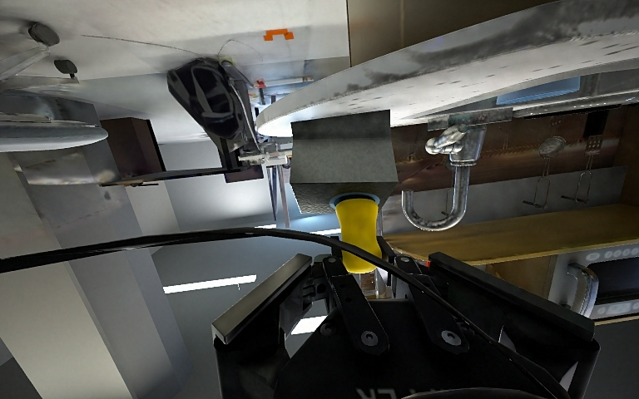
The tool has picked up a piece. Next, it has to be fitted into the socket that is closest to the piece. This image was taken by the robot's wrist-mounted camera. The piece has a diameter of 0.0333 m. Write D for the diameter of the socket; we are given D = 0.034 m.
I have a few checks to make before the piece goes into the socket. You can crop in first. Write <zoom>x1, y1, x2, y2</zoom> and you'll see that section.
<zoom>270, 170, 420, 320</zoom>
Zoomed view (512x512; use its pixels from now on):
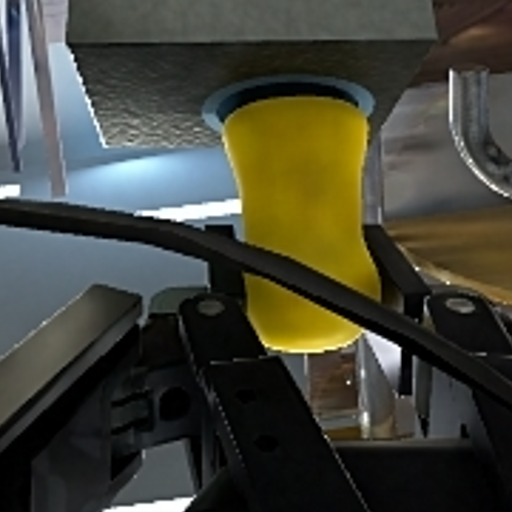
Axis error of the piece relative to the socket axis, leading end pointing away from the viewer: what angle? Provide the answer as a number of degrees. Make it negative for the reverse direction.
-4
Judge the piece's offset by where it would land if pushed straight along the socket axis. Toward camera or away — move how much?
3.7 mm away from the camera.
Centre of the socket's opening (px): (285, 111)
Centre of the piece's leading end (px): (292, 117)
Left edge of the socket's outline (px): (215, 116)
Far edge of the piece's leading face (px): (293, 138)
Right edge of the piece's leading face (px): (364, 113)
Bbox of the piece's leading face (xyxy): [223, 93, 364, 138]
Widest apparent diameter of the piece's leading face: 142 px
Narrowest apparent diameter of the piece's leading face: 44 px
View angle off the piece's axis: 72 degrees
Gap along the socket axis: 3.2 mm
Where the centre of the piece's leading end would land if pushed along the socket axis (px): (291, 105)
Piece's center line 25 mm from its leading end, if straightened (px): (299, 222)
